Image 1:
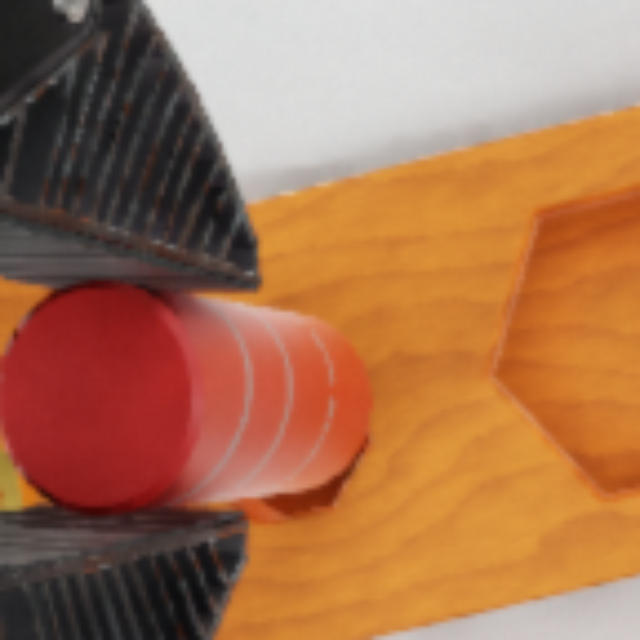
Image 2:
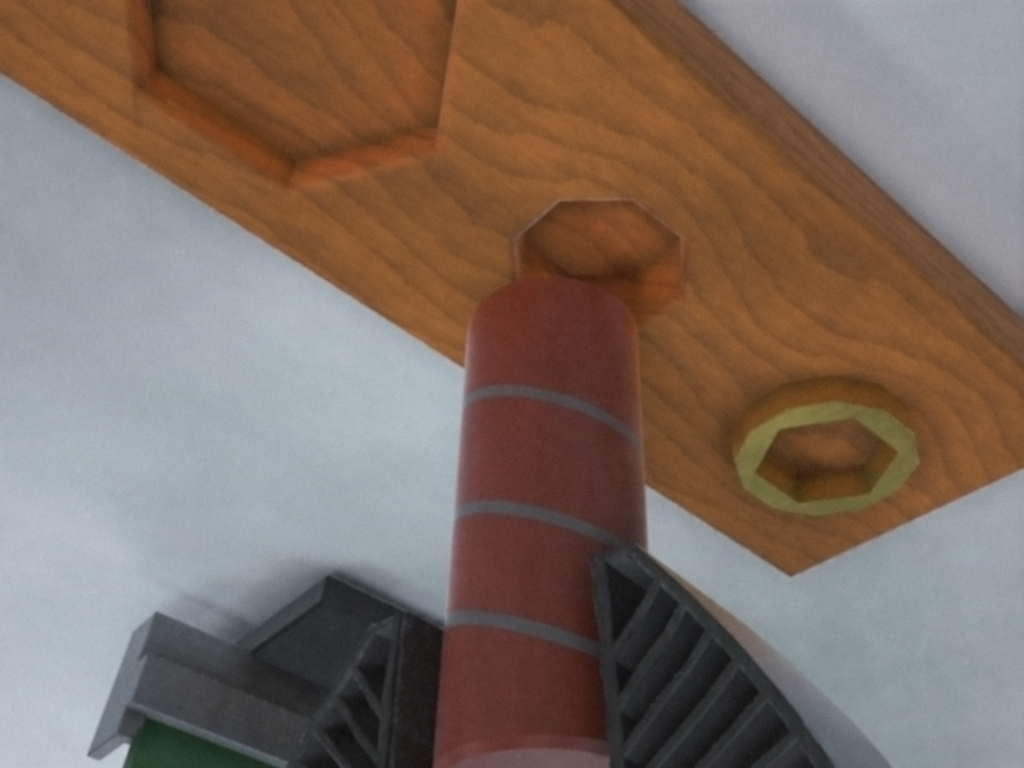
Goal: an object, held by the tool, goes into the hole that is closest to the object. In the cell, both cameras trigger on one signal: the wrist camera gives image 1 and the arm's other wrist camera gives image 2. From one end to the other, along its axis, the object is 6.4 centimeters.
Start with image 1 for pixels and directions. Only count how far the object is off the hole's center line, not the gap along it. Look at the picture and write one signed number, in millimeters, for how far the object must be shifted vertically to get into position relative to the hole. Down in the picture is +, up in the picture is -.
+4 mm
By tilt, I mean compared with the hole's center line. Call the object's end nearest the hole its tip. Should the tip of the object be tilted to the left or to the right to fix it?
The tip should be tilted to the left.
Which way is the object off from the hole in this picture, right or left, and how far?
Right, 6 mm
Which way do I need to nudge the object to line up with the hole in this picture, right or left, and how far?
Left, 6 mm
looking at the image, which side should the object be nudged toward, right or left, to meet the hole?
left
